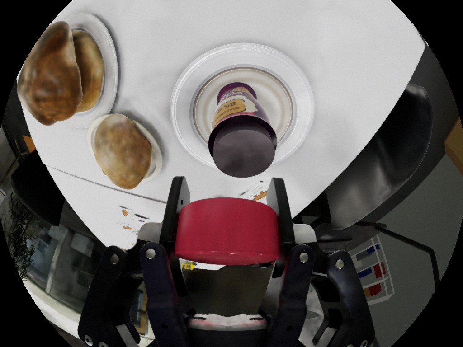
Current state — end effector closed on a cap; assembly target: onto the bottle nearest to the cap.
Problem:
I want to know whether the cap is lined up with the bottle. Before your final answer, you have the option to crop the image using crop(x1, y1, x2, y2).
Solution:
crop(130, 100, 330, 300)
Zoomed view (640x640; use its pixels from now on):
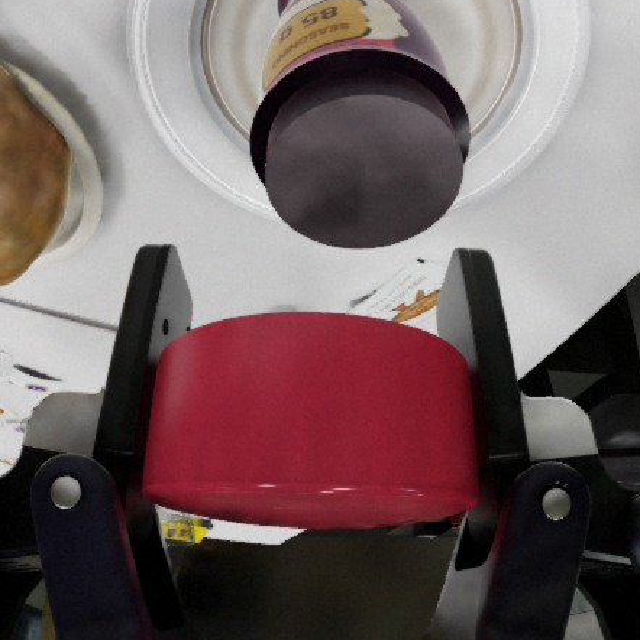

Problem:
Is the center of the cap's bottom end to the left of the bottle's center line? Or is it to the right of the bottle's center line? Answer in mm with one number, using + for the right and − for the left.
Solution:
-11

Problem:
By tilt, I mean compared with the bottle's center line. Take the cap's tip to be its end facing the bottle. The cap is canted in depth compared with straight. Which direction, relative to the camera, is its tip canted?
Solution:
Toward the camera

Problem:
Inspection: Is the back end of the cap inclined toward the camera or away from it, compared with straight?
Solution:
The back end is inclined 7° away from the camera.

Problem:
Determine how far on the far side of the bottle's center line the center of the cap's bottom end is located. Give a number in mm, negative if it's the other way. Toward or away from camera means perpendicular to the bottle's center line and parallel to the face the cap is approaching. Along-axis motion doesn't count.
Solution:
5

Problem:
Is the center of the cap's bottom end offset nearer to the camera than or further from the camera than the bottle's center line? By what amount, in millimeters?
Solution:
Further, 5 mm

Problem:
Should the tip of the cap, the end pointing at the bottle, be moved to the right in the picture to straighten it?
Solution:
No

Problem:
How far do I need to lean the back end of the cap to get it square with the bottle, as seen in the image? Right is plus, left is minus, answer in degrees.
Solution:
2°
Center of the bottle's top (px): (365, 181)
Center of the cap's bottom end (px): (313, 382)
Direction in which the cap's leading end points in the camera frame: [0.01, -0.80, 0.60]
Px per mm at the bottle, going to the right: 4.8
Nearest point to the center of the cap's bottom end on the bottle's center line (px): (385, 365)
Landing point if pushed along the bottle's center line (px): (312, 200)
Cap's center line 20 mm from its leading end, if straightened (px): (314, 502)
